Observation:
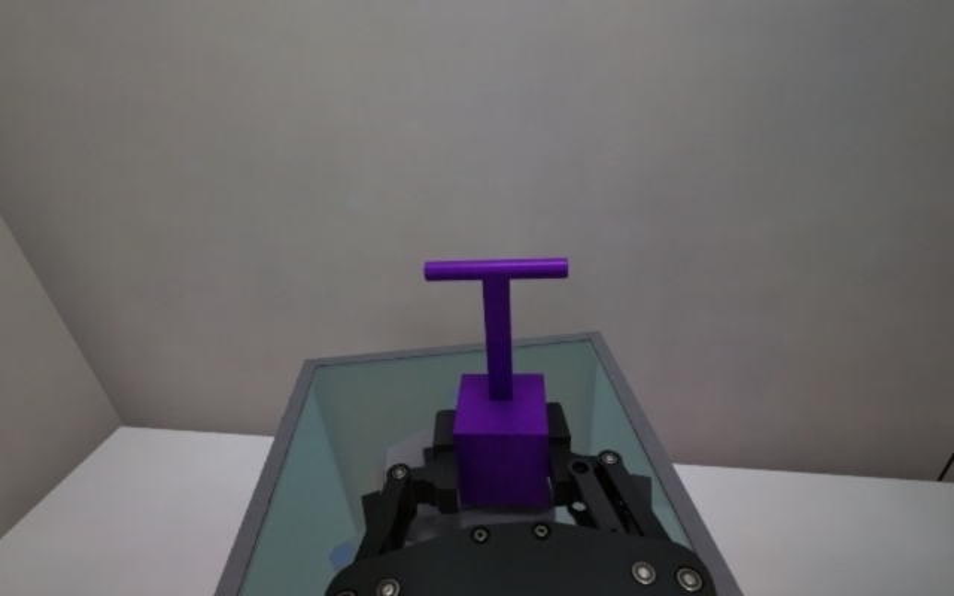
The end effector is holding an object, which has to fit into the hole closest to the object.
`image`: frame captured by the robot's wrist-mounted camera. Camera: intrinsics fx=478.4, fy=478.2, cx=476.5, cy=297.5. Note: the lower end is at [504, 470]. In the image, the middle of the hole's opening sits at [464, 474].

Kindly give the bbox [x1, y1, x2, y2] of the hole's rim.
[422, 438, 512, 516]
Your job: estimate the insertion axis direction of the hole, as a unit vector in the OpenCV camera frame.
[0.06, 0.87, 0.50]
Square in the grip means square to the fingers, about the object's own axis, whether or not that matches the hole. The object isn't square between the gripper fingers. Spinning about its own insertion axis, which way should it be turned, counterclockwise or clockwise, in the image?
counterclockwise
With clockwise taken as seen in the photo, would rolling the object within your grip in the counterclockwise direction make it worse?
No
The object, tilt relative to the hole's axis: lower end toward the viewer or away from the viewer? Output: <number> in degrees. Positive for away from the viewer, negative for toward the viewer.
-1
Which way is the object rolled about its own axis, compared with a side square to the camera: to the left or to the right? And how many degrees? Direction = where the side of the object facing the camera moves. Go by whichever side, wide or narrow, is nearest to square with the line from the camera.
Left, 3°
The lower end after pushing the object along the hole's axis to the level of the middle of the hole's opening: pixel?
[504, 479]
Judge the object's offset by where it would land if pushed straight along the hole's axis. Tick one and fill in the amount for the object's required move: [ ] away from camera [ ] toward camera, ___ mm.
Away from camera, 3.8 mm
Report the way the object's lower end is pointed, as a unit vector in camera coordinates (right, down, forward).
[0.06, 0.87, 0.49]
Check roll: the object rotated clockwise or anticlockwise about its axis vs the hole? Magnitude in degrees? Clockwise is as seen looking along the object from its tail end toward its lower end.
Clockwise, 10°
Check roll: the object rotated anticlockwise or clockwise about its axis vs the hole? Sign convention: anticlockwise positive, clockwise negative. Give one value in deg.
-10
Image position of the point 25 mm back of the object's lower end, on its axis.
[502, 420]
